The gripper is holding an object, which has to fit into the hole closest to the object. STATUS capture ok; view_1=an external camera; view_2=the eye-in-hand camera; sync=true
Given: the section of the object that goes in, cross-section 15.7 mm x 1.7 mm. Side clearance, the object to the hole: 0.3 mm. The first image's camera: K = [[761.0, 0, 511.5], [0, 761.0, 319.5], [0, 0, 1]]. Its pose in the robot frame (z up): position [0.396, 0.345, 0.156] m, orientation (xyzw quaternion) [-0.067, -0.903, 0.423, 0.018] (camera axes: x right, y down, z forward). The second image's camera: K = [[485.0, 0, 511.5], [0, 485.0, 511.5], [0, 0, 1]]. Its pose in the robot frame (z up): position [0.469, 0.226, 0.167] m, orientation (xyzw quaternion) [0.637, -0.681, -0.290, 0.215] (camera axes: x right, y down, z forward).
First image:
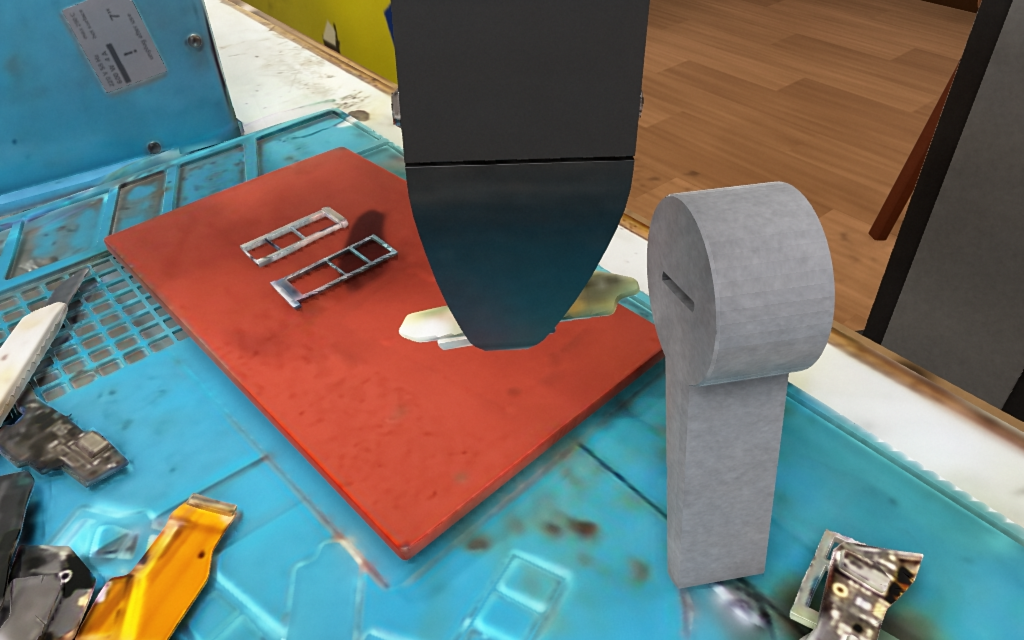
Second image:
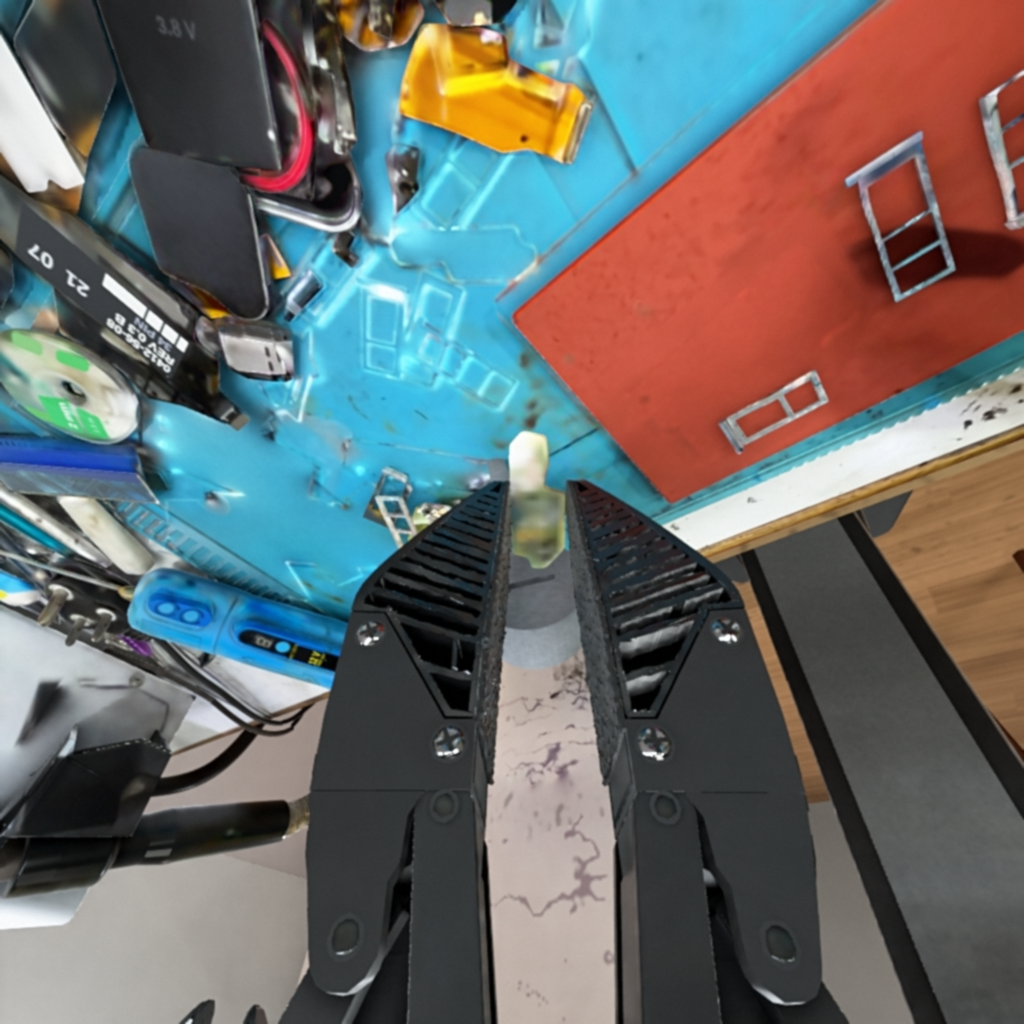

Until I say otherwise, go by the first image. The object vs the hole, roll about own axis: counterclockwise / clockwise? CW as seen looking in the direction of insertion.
clockwise
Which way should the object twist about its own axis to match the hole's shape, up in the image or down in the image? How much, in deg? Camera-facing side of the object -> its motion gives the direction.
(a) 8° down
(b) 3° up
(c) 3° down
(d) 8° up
d
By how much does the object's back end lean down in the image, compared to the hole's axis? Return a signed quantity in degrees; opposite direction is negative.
5
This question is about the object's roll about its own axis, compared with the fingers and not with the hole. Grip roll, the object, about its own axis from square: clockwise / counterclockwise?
counterclockwise
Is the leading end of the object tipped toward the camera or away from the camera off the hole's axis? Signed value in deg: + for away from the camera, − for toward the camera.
-2
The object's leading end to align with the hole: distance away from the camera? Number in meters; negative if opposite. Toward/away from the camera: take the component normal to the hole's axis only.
-0.0037
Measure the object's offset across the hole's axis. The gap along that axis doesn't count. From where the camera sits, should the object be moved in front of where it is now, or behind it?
in front
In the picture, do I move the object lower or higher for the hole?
Move it lower in the picture.
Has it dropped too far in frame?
No
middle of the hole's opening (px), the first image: (677, 291)
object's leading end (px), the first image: (638, 283)
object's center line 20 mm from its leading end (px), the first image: (535, 307)
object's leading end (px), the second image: (541, 567)
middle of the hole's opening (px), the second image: (529, 582)
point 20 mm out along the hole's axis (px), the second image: (521, 536)
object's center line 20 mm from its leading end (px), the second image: (533, 514)
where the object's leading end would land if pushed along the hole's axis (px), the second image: (543, 580)
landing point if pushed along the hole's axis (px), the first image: (669, 279)
